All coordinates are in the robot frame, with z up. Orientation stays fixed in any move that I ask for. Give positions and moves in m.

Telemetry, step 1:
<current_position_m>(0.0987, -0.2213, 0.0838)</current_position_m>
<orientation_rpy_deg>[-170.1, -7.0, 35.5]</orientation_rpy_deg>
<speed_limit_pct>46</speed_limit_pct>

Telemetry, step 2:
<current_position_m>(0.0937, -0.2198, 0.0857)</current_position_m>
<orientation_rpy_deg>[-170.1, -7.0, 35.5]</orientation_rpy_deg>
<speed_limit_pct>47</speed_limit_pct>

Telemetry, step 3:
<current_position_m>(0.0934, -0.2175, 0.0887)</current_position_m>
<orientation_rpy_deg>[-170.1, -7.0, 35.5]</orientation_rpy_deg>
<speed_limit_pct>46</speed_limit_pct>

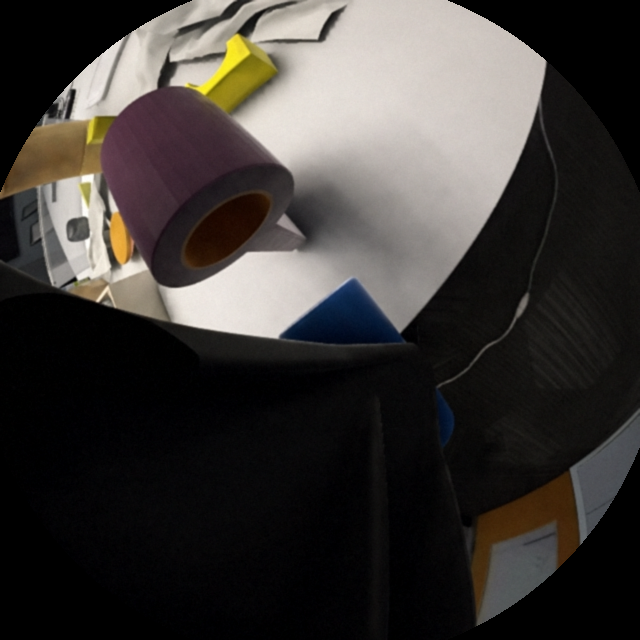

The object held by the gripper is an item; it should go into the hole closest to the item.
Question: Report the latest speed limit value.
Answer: 46%
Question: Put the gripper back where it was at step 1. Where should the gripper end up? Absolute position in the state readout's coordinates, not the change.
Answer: (0.0987, -0.2213, 0.0838)
